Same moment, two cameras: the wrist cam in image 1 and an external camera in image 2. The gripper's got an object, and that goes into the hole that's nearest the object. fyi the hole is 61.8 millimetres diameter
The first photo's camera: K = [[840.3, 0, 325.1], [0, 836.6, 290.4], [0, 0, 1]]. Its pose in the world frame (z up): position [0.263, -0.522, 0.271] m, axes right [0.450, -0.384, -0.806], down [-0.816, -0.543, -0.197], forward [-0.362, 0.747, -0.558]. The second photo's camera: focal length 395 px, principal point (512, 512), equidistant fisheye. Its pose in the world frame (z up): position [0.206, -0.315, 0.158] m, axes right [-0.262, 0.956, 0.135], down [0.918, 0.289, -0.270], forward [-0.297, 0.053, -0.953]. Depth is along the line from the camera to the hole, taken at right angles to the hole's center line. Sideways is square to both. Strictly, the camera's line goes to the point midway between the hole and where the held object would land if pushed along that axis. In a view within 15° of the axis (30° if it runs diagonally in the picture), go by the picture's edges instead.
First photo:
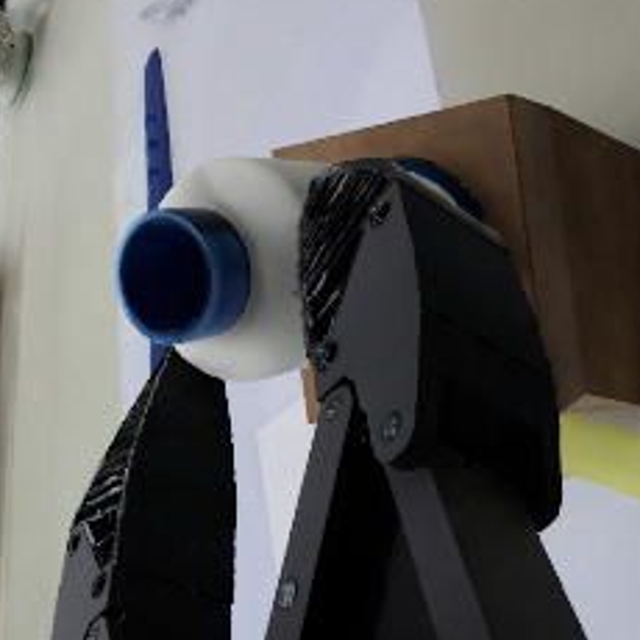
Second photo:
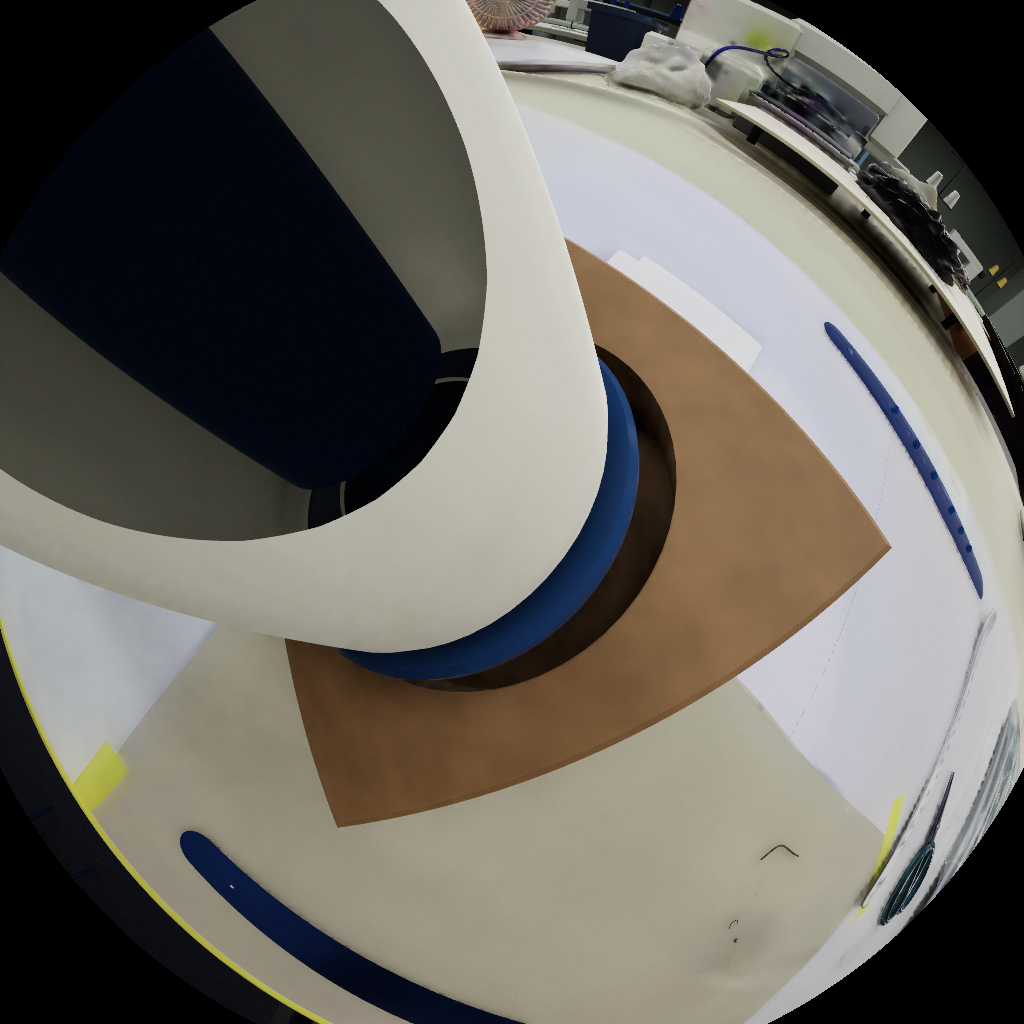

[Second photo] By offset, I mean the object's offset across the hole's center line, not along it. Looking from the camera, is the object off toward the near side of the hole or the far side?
Far side
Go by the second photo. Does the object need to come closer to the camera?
Yes.
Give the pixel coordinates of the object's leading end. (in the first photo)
(404, 253)
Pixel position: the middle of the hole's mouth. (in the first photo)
(400, 252)
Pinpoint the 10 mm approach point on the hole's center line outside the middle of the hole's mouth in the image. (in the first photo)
(386, 253)
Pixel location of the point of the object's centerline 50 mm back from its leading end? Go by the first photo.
(320, 262)
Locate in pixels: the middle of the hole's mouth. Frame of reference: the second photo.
(460, 475)
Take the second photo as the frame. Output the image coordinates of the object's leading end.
(435, 474)
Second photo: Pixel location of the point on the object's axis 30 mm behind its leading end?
(290, 335)
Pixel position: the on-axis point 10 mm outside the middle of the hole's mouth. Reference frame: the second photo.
(427, 441)
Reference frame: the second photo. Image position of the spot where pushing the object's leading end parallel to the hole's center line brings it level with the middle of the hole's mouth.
(443, 482)
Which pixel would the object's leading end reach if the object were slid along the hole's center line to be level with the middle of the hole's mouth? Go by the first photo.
(408, 253)
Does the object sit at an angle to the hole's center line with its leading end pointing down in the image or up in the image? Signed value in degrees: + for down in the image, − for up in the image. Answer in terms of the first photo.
0
